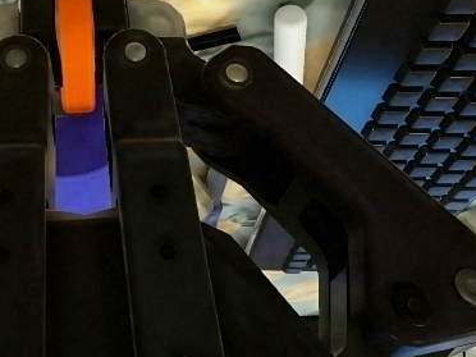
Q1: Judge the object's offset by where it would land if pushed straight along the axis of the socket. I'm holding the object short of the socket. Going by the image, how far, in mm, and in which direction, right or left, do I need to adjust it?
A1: 5 mm, left
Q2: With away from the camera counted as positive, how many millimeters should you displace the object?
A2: 2 mm
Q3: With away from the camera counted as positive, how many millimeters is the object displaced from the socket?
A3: -2 mm
